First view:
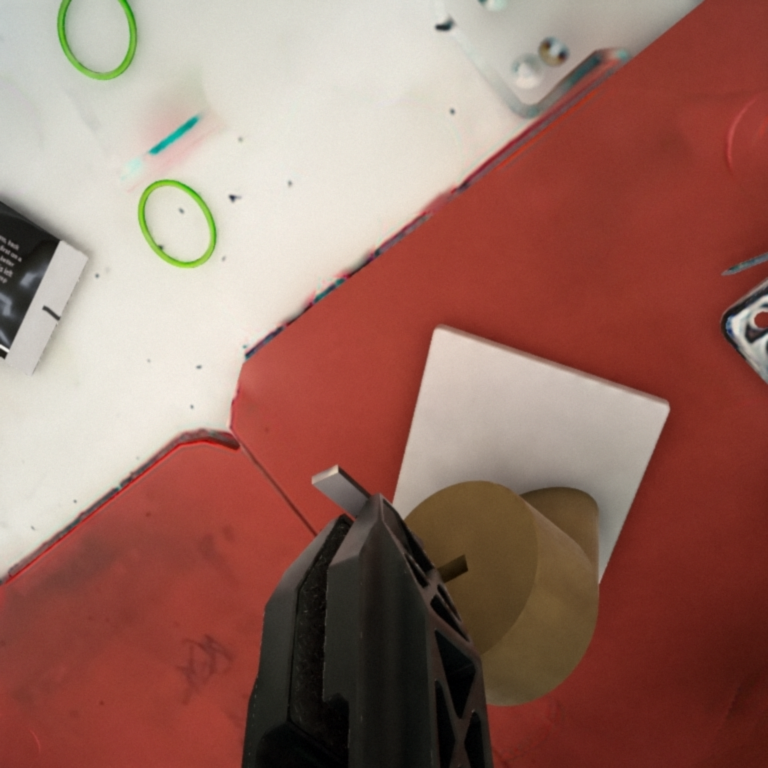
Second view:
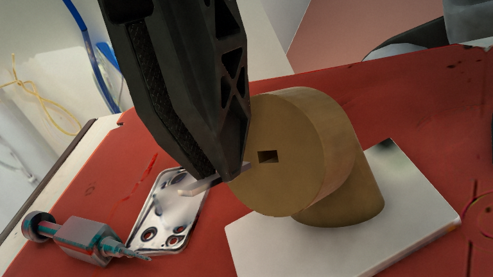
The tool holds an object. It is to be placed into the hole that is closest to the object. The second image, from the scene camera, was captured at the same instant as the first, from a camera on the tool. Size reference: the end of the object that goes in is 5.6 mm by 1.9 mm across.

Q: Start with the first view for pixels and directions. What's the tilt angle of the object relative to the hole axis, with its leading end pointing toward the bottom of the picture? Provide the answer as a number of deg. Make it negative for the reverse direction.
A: +5

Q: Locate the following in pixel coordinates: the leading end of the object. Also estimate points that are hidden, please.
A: (414, 549)

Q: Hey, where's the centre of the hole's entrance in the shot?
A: (451, 570)

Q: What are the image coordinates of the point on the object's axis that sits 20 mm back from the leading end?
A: (359, 502)

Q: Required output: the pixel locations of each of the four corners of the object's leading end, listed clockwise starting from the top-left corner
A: (405, 549), (423, 541), (424, 548), (405, 557)

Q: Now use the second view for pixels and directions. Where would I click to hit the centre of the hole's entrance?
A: (267, 156)

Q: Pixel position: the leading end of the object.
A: (247, 163)

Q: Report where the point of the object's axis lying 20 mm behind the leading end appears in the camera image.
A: (208, 181)

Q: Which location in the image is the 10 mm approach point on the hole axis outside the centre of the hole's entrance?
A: (252, 162)

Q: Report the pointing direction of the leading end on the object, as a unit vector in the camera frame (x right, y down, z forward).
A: [0.59, -0.24, 0.77]

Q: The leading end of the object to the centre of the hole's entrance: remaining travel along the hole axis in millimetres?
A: 13.7 mm

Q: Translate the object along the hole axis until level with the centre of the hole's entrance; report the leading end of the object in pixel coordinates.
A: (268, 155)

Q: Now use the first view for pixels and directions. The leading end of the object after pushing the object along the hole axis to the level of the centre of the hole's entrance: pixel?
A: (451, 572)

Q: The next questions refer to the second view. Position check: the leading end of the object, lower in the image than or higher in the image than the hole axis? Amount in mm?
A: 0.4 mm higher
